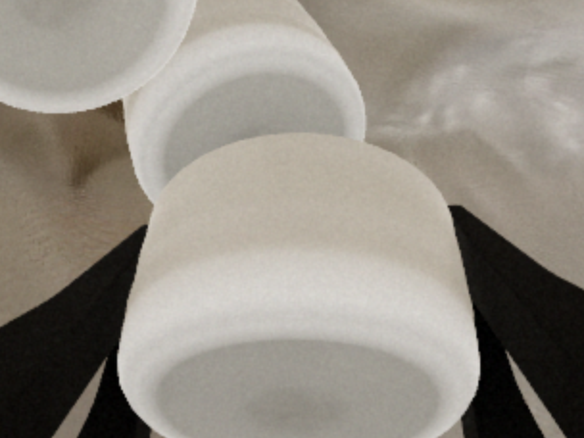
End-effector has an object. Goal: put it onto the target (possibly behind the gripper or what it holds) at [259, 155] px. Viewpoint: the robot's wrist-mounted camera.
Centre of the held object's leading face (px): [300, 253]
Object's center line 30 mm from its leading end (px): [297, 403]
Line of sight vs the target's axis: 40 degrees
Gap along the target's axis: 30.1 mm
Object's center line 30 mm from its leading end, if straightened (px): [366, 392]
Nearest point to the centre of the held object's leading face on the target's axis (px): [304, 255]
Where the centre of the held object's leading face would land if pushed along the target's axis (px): [256, 154]
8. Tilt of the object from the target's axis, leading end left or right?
Right
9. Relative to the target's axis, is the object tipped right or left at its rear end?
Left
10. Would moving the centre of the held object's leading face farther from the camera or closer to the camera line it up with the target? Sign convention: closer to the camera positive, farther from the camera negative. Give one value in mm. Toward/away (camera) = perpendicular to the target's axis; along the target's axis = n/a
-0.7
